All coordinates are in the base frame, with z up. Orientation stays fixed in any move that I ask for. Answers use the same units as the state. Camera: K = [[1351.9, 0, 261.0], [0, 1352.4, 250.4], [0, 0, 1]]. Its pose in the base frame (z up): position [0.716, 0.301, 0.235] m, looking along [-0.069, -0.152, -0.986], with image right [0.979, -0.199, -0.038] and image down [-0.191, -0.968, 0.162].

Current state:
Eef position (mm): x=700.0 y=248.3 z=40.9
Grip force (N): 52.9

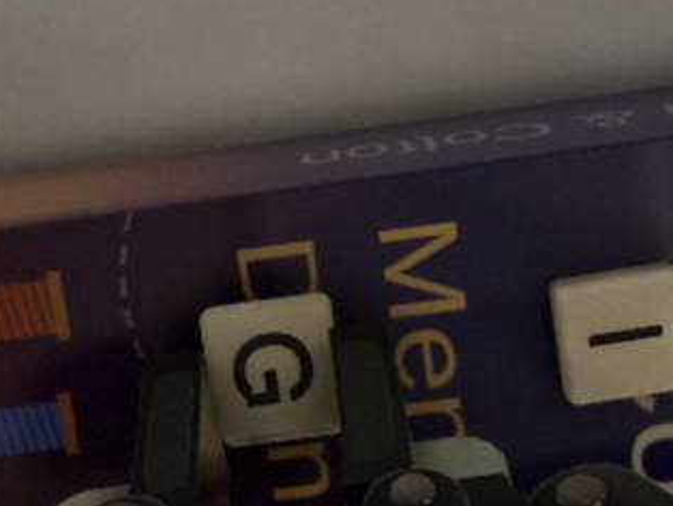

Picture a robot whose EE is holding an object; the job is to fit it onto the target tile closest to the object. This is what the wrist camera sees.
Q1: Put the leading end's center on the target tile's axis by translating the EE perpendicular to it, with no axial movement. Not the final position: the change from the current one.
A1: x=-0.5 y=-4.3 z=0.0
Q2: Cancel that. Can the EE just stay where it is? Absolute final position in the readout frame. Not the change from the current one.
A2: x=700.0 y=248.3 z=40.9
